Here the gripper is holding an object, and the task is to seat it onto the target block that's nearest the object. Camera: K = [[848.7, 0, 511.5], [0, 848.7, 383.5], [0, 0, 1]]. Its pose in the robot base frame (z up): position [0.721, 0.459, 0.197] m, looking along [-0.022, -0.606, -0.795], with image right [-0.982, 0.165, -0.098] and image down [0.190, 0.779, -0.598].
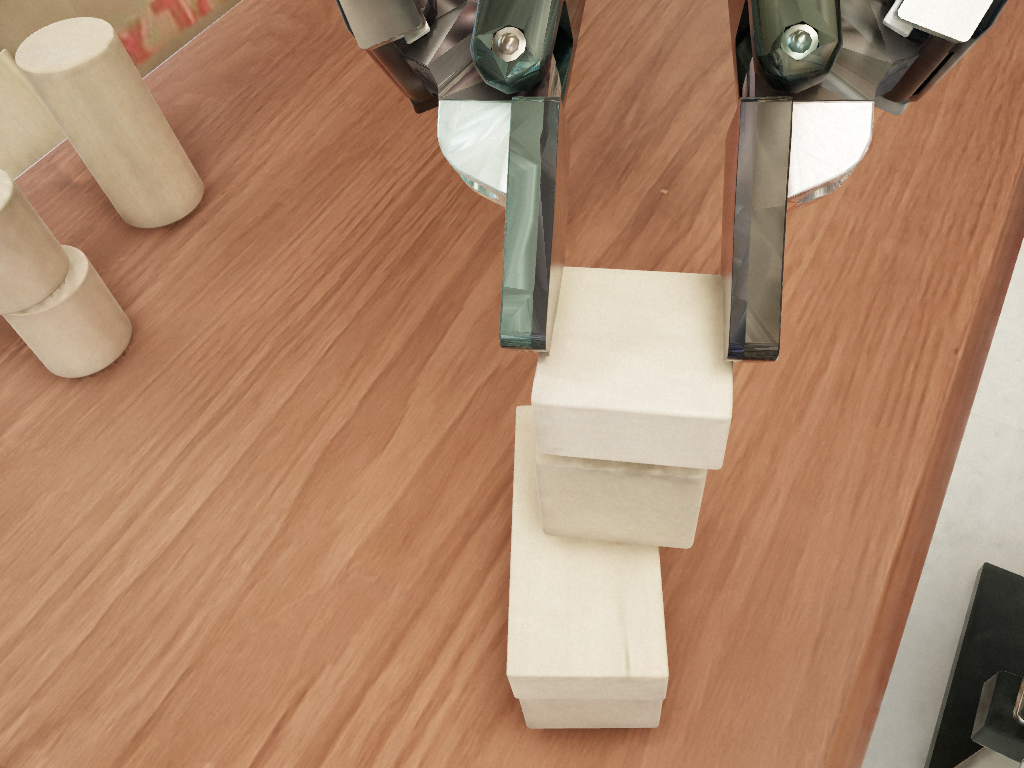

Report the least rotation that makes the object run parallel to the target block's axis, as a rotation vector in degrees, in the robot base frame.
[-1, 0, 0]
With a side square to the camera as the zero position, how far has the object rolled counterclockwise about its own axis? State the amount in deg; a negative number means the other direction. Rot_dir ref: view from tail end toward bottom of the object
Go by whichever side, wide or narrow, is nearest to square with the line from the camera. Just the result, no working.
-3.1
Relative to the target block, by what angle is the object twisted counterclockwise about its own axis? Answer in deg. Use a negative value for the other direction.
-0.7
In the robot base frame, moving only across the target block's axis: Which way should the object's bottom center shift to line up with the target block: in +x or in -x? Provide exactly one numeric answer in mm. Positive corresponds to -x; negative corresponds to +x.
-0.6
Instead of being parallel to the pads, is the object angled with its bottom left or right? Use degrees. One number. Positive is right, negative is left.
0.1
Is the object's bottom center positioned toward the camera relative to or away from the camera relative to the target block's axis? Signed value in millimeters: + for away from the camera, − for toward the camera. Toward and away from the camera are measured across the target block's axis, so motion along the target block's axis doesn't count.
-3.5
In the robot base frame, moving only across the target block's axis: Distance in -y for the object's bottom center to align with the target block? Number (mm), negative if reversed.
3.8
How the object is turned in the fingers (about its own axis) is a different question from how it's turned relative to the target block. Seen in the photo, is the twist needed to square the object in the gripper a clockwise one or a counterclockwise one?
It's a counterclockwise twist.
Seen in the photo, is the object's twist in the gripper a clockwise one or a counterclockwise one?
It's a clockwise twist.
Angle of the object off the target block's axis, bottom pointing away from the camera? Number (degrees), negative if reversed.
-0.9
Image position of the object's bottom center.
[634, 391]
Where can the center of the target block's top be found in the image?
[625, 395]
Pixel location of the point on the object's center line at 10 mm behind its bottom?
[635, 354]
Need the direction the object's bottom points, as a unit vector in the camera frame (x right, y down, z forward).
[0.09, 0.61, 0.79]
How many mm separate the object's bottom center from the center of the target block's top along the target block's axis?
6.0 mm
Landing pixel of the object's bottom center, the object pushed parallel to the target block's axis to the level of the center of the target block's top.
[633, 411]
